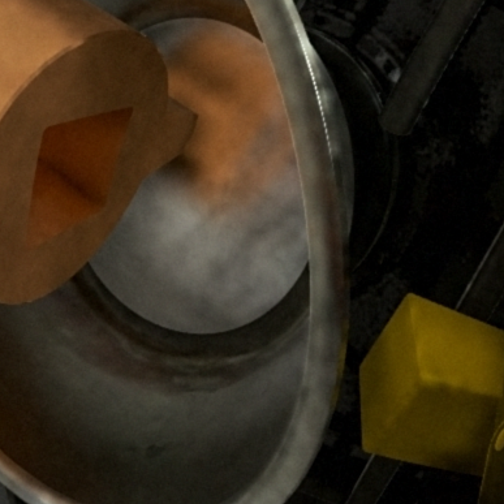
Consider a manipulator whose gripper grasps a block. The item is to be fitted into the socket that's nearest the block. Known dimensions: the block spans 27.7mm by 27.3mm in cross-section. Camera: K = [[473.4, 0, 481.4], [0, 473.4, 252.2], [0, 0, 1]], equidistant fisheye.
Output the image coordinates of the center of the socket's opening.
[77, 175]

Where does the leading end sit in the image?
[384, 369]

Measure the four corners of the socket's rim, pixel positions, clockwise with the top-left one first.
[44, 127], [134, 106], [104, 209], [24, 253]

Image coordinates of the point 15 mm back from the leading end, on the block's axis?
[441, 388]

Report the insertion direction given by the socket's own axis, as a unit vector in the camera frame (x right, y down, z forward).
[-0.83, -0.51, -0.23]

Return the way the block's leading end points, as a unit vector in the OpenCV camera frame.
[-0.81, -0.39, -0.44]

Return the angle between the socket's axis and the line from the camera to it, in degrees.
57

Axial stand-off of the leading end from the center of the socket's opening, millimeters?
84 mm

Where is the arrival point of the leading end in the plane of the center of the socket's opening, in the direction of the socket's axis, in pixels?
[87, 180]

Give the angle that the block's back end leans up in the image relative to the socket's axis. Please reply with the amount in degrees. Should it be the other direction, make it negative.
9

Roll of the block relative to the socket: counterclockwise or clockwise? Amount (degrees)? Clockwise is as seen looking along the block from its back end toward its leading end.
2° counterclockwise

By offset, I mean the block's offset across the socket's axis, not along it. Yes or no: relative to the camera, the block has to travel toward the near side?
Yes

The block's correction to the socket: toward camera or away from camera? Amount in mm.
Toward camera, 5 mm.

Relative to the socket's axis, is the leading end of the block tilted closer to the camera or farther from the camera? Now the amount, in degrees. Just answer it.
11° closer

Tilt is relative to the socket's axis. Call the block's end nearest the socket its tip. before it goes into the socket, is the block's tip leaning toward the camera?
yes
